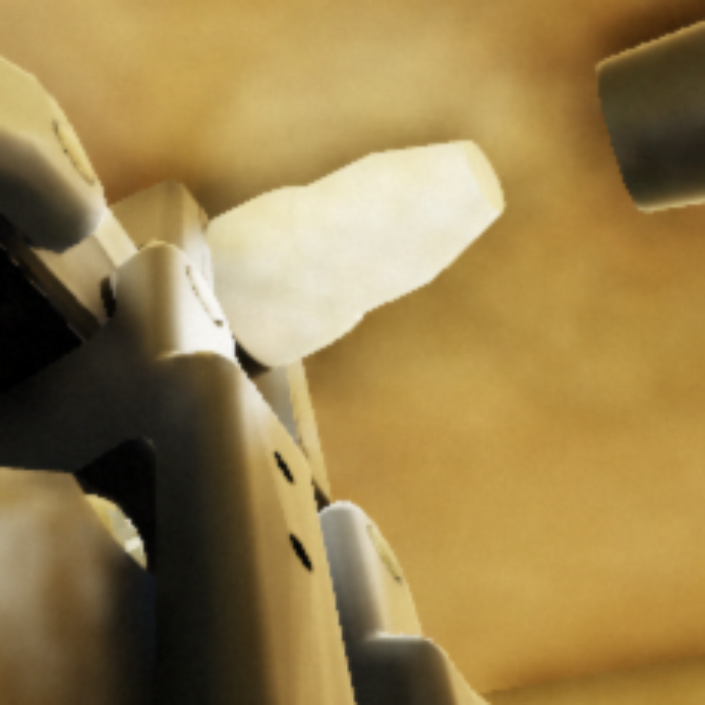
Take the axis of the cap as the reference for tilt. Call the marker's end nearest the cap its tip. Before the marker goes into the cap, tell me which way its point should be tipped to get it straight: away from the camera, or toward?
Away
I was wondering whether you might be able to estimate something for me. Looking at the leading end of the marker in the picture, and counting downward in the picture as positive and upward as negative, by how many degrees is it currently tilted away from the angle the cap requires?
-10°
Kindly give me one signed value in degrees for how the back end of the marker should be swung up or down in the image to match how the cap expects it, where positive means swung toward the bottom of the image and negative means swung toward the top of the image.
-10°
